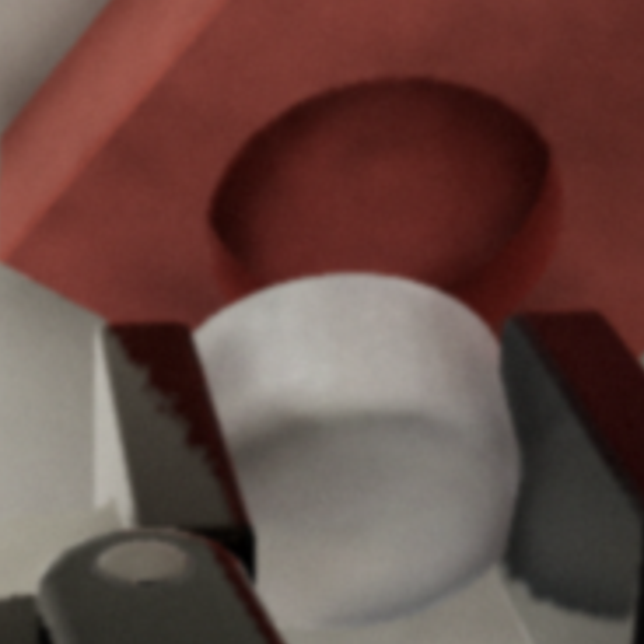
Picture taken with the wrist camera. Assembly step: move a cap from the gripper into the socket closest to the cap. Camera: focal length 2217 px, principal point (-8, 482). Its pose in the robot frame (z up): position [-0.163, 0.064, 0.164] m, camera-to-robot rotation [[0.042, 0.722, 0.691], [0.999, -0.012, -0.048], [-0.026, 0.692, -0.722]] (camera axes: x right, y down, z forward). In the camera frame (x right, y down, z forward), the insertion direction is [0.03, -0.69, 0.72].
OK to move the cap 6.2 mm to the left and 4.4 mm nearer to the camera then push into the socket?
Not yet. That move goes the wrong way. Tilt the cap's back end 4° nearer to the camera, pivoting on its leading end. Move the cap 6.2 mm to the right and 4.4 mm nearer to the camera. Then guide it straight in.
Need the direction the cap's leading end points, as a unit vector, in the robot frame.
[-0.07, -0.03, -1.00]
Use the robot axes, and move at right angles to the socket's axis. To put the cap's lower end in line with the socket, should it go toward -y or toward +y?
+y
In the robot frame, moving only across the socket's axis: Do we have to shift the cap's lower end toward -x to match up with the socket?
yes
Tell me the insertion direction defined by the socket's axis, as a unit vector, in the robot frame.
[0.00, 0.00, -1.00]
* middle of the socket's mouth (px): (383, 227)
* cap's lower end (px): (329, 403)
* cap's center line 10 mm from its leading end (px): (344, 497)
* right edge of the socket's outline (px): (565, 198)
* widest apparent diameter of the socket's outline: 362 px
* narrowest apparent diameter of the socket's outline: 279 px
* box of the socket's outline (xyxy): [206, 77, 565, 361]
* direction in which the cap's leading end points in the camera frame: [-0.01, -0.74, 0.67]
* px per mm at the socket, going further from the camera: 9.7
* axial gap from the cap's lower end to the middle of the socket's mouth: 15.3 mm
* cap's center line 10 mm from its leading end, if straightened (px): (341, 491)
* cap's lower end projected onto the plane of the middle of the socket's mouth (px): (314, 280)
